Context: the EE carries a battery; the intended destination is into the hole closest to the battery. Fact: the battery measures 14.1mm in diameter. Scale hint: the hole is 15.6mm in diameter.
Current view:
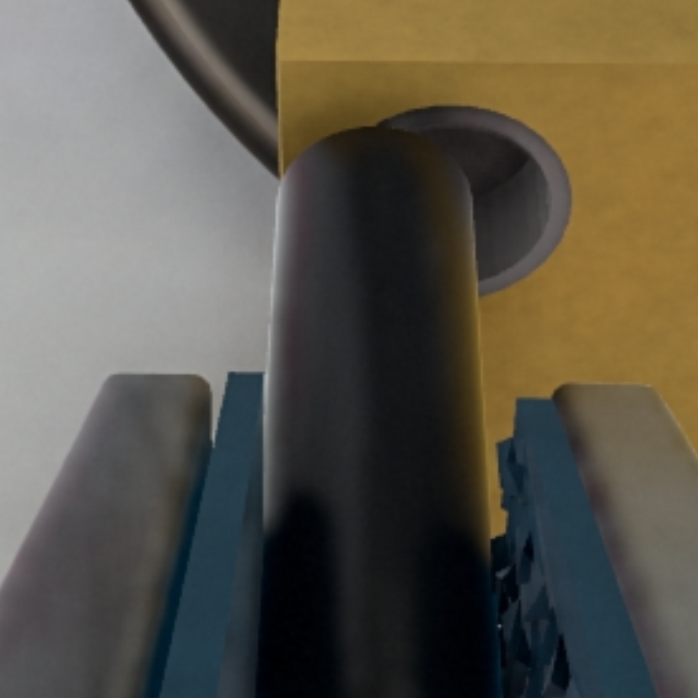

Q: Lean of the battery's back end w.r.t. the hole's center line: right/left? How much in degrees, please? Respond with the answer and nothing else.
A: 0°
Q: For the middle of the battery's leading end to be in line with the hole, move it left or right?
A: right
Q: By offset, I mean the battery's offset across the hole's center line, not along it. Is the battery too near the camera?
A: Yes
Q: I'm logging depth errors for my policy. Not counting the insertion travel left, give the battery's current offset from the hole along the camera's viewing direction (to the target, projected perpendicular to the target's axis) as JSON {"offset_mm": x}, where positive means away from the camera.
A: {"offset_mm": -2.8}
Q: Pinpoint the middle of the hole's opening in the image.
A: x=446, y=208
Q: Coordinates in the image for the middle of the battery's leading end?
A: x=374, y=188
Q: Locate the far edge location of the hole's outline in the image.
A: x=445, y=286
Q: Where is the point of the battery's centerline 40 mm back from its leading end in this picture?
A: x=374, y=627
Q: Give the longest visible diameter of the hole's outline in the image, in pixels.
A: 210 px
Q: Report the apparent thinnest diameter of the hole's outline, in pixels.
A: 163 px
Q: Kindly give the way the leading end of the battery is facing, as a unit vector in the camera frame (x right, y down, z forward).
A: [0.02, -0.74, 0.67]
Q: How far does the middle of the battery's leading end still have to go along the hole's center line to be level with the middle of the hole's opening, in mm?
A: 1.0 mm
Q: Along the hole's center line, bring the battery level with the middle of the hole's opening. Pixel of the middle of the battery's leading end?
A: x=374, y=180
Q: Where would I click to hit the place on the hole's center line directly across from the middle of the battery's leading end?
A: x=446, y=216
